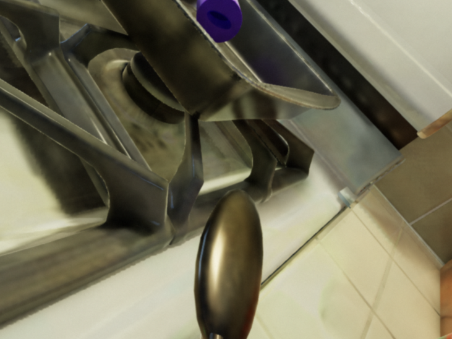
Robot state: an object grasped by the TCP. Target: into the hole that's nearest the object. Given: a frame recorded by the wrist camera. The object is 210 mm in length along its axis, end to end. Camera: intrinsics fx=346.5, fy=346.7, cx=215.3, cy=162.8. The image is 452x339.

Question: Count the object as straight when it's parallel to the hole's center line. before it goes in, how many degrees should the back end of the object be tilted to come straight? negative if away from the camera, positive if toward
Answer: -2°
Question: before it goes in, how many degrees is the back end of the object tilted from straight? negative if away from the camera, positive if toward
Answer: +2°
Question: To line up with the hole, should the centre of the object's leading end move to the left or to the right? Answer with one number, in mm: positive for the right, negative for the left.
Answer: +0.3
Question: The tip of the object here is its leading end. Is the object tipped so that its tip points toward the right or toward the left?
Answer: Its tip points toward the right.
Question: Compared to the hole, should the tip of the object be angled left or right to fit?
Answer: Left.
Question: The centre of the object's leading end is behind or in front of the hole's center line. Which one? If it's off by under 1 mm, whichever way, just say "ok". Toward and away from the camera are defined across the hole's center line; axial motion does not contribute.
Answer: ok
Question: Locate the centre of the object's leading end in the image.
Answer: (243, 191)
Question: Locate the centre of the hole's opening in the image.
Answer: (219, 20)
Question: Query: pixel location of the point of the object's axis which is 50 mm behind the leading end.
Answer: (218, 322)
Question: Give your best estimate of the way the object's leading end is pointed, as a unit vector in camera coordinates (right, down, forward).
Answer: [0.19, -0.63, 0.76]
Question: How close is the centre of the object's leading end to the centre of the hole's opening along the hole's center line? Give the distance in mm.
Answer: Hard to tell at this size: roughly 191 to 222 mm. A closer look would settle it.
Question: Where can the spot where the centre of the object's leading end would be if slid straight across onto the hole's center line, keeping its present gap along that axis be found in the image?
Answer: (244, 191)
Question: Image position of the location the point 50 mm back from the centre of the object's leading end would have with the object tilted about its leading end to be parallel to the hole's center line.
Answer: (262, 325)
